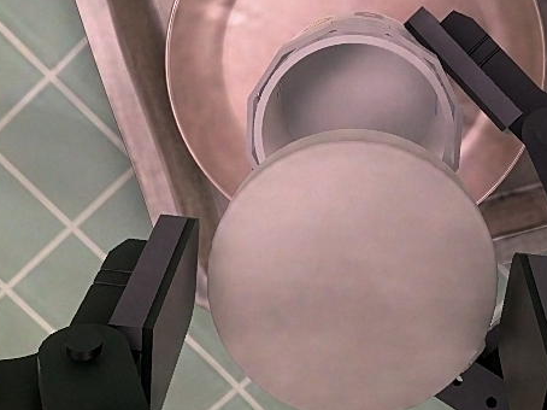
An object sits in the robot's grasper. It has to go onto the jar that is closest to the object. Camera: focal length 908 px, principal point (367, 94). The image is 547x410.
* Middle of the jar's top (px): (354, 134)
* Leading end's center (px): (361, 269)
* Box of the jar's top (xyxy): [254, 35, 453, 229]
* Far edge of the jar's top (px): (351, 230)
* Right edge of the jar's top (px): (455, 137)
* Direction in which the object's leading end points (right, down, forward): [0.00, -0.15, 0.99]
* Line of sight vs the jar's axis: 14°

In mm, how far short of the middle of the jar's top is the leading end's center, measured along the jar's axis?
Can't tell exactly when looking along the axis: about 25 to 47 mm. A side view would settle it.
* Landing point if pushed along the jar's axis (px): (362, 210)
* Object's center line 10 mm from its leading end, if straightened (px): (361, 290)

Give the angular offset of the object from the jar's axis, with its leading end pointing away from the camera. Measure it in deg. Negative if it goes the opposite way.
+3

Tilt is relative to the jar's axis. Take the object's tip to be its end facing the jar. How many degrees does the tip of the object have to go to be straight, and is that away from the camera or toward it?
3°, toward the camera

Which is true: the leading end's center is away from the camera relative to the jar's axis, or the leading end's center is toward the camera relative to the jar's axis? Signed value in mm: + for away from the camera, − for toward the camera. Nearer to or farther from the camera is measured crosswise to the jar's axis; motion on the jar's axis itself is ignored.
+18

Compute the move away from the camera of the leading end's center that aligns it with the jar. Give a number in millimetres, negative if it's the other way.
-18
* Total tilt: 3°
